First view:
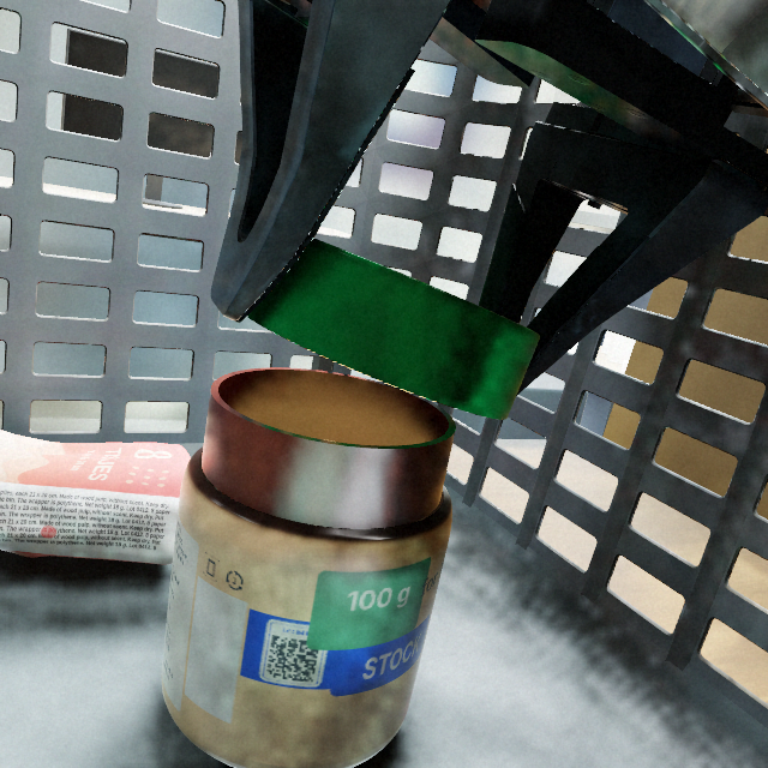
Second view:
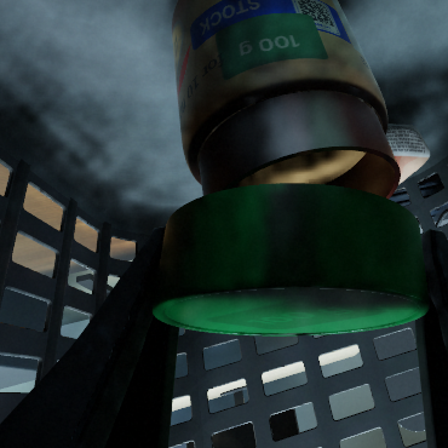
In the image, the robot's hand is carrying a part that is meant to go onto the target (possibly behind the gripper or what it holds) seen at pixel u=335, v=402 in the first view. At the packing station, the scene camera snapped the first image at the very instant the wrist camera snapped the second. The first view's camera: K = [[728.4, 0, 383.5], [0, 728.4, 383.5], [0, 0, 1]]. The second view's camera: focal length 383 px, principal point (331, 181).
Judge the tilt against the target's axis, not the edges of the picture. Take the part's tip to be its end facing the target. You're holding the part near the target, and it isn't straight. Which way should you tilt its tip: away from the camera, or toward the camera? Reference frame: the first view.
away
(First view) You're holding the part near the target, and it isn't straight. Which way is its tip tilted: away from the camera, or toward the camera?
toward
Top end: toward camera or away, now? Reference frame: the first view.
away
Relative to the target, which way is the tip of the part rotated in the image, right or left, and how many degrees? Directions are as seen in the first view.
Left, 12.1 degrees
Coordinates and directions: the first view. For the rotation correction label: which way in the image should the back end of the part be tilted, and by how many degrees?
Left, 12.1°
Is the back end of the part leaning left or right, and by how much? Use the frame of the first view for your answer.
Right, 12.1°
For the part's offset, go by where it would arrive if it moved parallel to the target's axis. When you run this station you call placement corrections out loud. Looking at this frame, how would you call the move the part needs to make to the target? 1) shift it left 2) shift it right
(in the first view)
1
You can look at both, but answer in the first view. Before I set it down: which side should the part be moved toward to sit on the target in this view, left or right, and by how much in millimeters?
Left, 7 millimeters
